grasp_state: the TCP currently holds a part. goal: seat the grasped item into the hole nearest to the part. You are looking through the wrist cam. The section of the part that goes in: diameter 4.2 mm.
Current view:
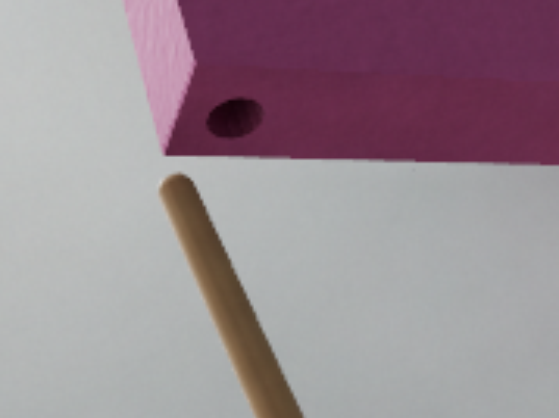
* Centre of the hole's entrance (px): (235, 118)
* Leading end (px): (169, 176)
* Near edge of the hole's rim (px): (230, 99)
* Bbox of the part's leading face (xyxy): [151, 165, 187, 186]
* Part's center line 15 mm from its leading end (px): (228, 306)
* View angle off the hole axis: 49°
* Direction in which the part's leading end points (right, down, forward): [-0.41, -0.85, 0.32]
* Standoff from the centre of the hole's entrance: 4.6 mm
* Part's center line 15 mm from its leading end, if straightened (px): (200, 296)
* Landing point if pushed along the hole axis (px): (161, 142)
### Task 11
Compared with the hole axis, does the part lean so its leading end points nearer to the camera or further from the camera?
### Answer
Nearer
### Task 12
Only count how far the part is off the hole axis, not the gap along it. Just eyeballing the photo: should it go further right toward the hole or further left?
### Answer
It should go further right.
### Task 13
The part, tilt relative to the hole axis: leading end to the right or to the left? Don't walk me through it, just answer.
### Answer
Left
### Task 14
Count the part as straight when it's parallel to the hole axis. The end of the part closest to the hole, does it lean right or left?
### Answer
It leans left.
